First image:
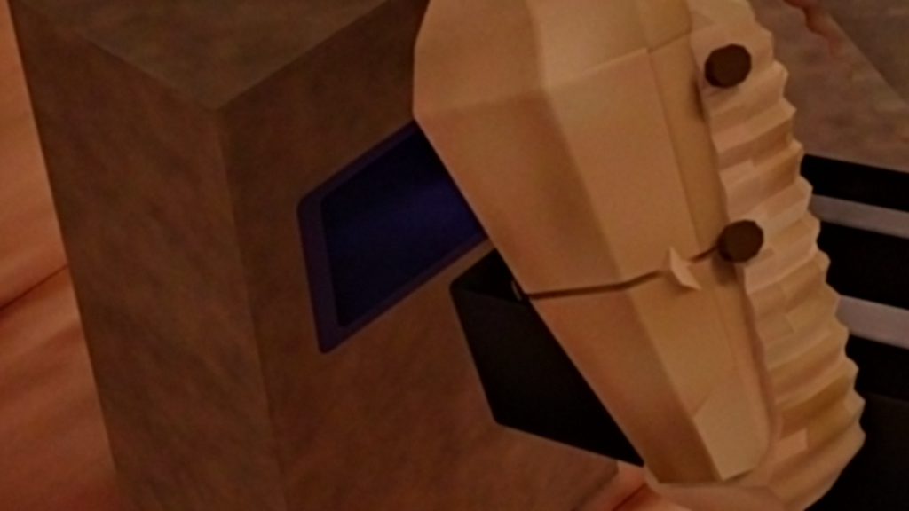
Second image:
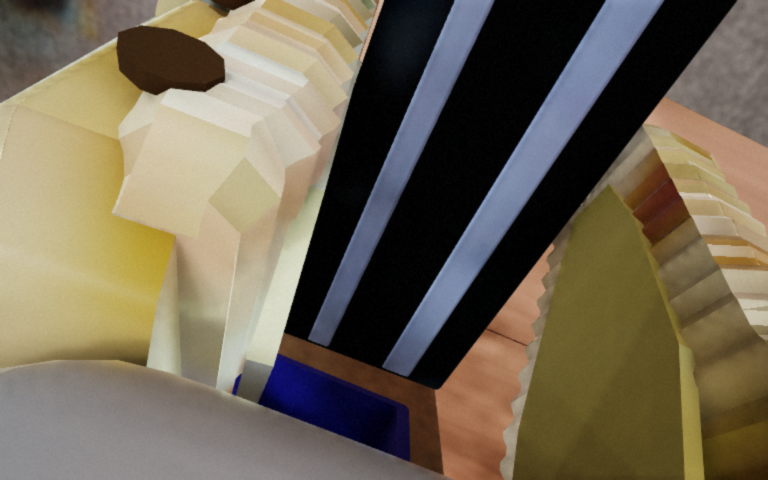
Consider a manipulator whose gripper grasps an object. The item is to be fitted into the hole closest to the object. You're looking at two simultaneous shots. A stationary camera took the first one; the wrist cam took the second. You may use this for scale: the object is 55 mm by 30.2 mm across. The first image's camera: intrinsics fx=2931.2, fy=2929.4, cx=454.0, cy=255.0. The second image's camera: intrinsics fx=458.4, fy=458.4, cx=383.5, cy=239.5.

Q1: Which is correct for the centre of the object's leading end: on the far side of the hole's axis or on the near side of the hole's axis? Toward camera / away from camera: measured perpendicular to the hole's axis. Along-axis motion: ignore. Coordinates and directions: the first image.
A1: far side
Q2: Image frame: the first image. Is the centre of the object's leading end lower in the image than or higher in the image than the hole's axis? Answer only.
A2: lower
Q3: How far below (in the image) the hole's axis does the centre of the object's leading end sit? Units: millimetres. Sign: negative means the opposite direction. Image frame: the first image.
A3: 1.6
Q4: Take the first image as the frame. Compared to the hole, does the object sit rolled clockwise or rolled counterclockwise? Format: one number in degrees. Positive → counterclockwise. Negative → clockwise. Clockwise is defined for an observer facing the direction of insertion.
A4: 0.6
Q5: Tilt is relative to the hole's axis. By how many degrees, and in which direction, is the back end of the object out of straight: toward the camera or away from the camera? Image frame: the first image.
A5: 11.3°, toward the camera
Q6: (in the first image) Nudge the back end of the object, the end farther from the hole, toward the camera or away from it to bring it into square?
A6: Away from it
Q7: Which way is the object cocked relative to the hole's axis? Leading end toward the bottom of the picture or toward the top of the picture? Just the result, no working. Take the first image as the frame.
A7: down
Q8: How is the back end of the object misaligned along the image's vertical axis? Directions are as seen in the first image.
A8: Tilted up
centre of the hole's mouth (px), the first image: (440, 188)
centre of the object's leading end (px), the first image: (573, 272)
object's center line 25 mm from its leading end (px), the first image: (676, 296)
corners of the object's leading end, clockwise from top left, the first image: (441, 283), (652, 122), (694, 261), (492, 426)
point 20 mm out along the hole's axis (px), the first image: (519, 232)
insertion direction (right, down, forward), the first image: [-0.71, -0.40, 0.58]
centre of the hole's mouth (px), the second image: (322, 406)
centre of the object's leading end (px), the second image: (363, 327)
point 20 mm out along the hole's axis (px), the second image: (345, 362)
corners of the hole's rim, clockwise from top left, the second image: (260, 351), (396, 406), (395, 471), (230, 407)
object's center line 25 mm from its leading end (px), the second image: (392, 272)
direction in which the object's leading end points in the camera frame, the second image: [-0.36, 0.75, 0.56]
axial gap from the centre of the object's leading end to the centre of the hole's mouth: 33.4 mm
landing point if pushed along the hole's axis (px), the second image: (324, 403)
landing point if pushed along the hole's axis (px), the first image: (439, 198)
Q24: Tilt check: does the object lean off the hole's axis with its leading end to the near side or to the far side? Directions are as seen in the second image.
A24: far side
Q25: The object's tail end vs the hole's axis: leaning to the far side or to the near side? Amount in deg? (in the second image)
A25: 15.8 degrees to the near side
